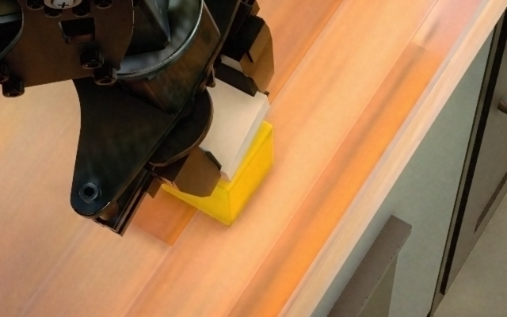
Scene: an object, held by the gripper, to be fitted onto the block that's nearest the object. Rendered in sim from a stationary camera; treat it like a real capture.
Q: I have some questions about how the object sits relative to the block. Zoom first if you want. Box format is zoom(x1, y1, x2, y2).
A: zoom(90, 20, 330, 260)
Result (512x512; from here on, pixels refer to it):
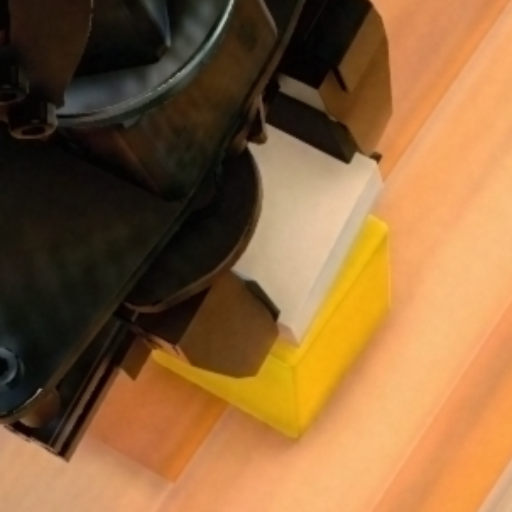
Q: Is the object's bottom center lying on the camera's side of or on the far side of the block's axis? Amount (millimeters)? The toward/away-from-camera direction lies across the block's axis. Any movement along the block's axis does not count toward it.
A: 0.3 mm to the camera's side
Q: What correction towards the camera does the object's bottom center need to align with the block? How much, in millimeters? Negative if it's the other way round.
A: -0.3
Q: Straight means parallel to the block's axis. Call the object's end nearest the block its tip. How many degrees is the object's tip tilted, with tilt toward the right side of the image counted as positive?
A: 5°
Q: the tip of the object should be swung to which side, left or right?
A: left
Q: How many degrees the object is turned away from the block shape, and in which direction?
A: 4° counterclockwise
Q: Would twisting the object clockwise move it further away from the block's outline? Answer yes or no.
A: No
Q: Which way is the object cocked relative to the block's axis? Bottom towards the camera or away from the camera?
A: Away
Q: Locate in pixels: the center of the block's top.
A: (263, 251)
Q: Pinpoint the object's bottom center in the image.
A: (259, 228)
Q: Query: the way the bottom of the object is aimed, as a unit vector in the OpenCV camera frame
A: [0.08, 0.23, 0.97]
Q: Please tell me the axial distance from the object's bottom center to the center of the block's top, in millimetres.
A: 8.6
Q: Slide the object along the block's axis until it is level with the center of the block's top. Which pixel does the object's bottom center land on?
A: (262, 253)
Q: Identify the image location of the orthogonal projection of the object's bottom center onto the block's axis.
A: (260, 226)
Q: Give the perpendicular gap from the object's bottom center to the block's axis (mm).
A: 0.4
